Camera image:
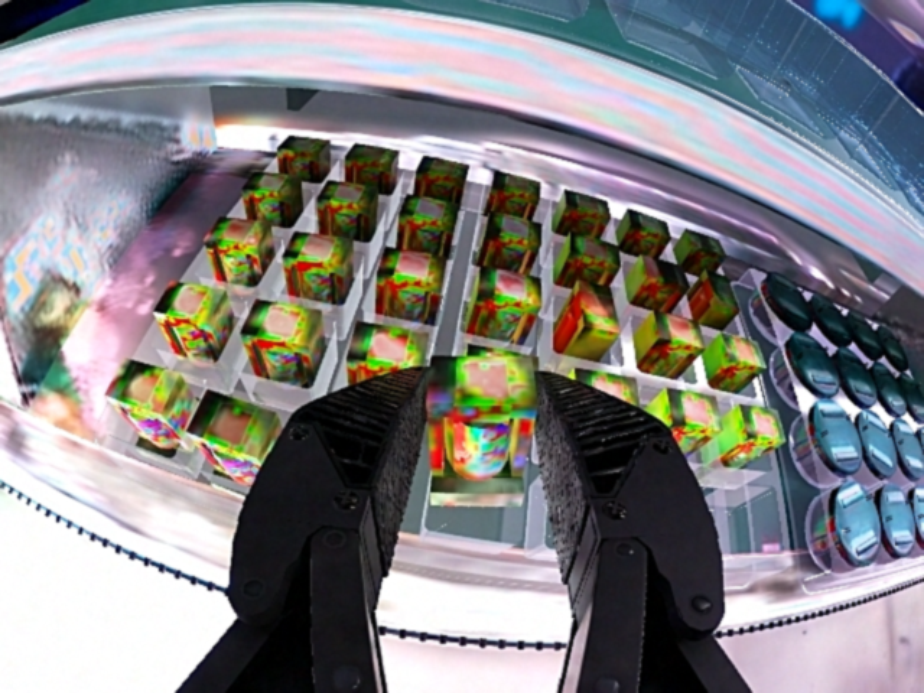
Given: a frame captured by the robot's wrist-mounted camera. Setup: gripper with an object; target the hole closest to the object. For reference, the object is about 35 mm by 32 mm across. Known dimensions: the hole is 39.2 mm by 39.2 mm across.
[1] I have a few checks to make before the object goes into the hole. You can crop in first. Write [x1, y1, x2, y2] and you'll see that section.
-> [340, 390, 580, 630]
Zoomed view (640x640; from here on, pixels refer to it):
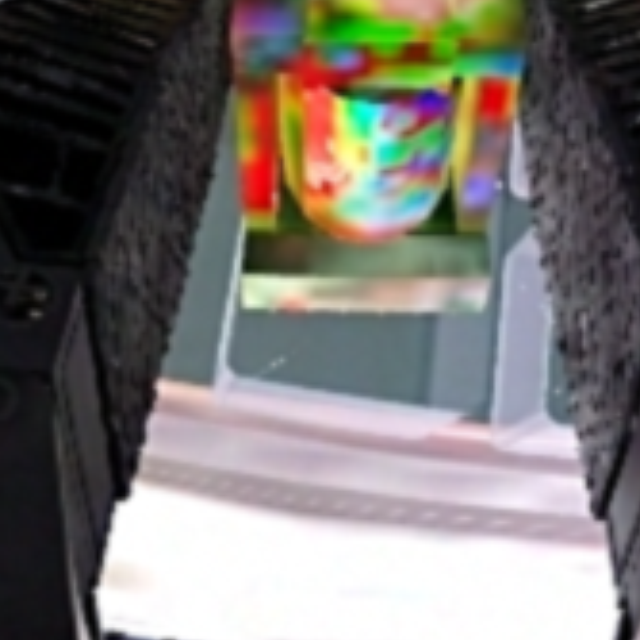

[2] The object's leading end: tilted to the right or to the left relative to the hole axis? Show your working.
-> Leading end at (362, 220)
30 mm back along its center line: (370, 93)
If it were straight, that would be at (411, 139)
The difference has a component of 37.4 px to the left
At about 7.85 px/mm, that's 37.4 / 7.85 = 4.8 mm
Its upper end leans asin(4.8 / 30) = 9° that way, so its leading end points to the right
Final answer: Right

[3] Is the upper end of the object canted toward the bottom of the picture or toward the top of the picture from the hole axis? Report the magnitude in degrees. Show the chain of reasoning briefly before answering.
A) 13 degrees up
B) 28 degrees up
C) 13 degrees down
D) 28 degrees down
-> Leading end at (362, 220)
30 mm back along its center line: (370, 93)
If it were straight, that would be at (411, 139)
The difference has a component of 47.2 px toward the top of the picture
At about 7.3 px/mm, that's 47.2 / 7.3 = 6.5 mm
Its upper end leans asin(6.5 / 30) = 13° that way, so its leading end points toward the bottom of the picture
Final answer: A

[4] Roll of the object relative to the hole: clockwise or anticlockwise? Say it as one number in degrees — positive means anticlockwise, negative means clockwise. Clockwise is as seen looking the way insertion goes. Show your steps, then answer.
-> Across its leading end, its midline runs from (272, 218) to (450, 221)
Matched to the hole, that would run from (273, 211) to (450, 228)
So it's rolled about 6° anticlockwise
Final answer: 6

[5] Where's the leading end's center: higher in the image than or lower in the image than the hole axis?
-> Higher

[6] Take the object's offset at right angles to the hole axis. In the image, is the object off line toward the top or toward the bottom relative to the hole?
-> Toward the top
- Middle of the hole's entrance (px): (372, 269)
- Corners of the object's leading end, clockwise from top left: (277, 133), (445, 136), (455, 314), (268, 312)
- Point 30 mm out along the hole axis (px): (421, 200)
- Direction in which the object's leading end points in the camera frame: [-0.01, 0.75, 0.66]
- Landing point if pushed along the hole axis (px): (351, 237)
